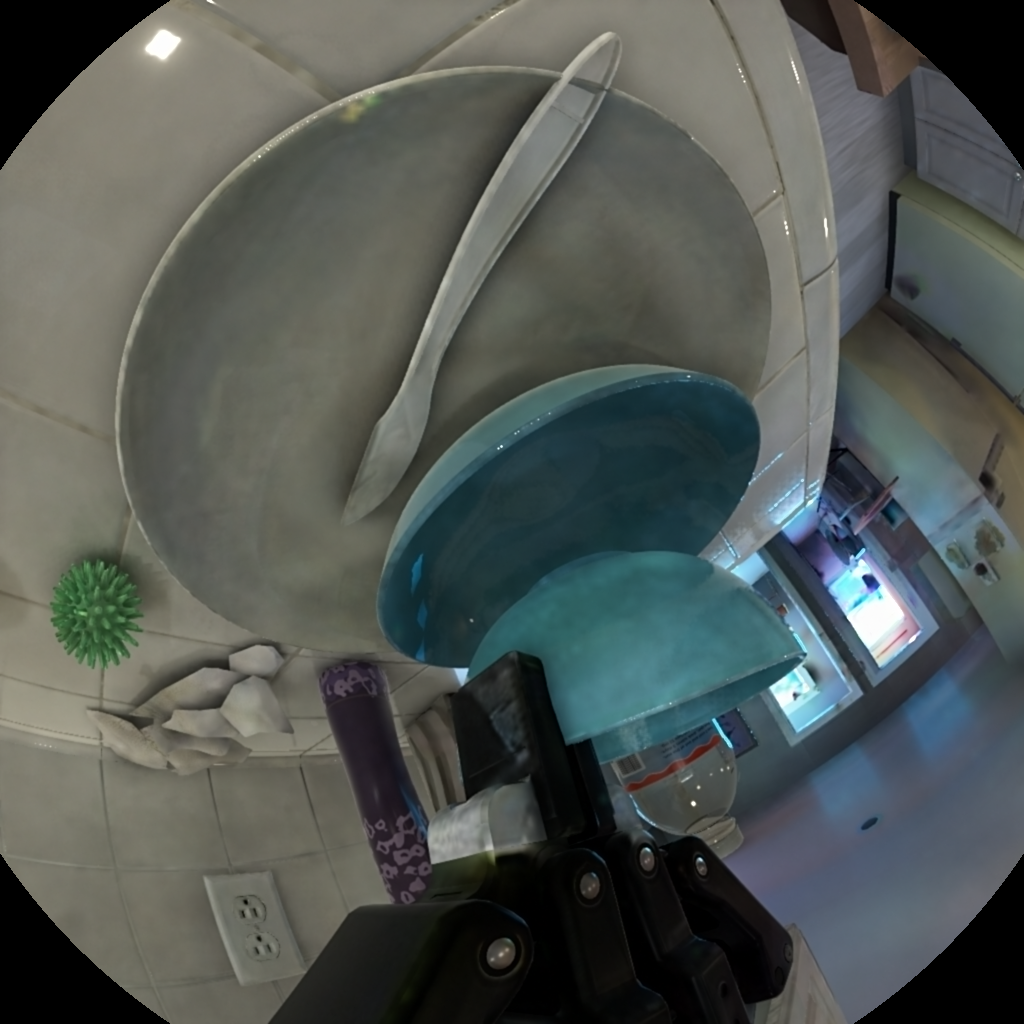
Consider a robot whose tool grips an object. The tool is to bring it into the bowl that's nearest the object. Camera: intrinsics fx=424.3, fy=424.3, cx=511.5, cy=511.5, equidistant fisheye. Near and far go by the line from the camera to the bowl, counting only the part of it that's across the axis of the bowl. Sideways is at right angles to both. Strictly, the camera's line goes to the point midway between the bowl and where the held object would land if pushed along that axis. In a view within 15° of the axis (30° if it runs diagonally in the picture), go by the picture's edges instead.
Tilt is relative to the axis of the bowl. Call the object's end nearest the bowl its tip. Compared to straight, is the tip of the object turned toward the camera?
No

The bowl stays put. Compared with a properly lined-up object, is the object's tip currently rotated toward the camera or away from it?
The tip is rotated 7° away from the camera.

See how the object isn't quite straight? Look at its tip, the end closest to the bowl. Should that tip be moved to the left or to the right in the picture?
Left

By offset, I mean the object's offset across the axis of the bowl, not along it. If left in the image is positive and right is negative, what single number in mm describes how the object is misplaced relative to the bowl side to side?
+7 mm

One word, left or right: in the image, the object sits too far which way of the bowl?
left

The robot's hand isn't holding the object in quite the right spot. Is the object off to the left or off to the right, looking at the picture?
It's off to the left.
